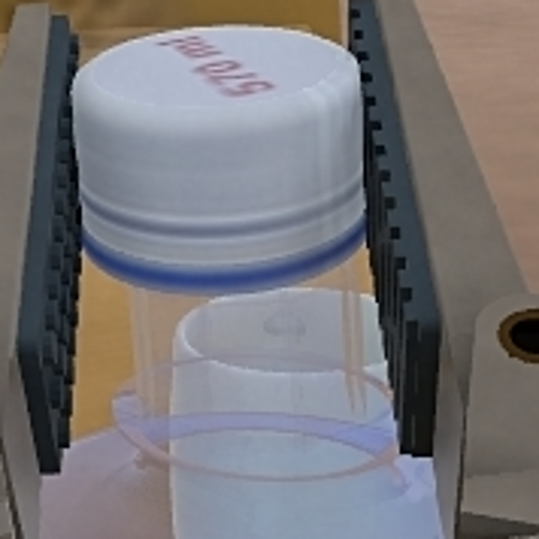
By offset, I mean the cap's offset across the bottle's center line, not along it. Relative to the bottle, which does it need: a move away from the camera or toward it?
toward

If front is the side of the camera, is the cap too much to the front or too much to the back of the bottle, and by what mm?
Too much to the back, 3 mm.

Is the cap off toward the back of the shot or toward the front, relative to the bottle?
Toward the back

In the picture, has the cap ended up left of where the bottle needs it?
Yes

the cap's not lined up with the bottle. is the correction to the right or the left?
to the right

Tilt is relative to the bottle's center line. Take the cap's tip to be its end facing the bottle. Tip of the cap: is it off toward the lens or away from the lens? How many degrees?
Away from the lens, 8.0°

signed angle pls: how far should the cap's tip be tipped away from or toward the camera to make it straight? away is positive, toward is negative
-8.0°

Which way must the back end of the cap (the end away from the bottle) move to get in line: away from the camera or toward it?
Away from the camera
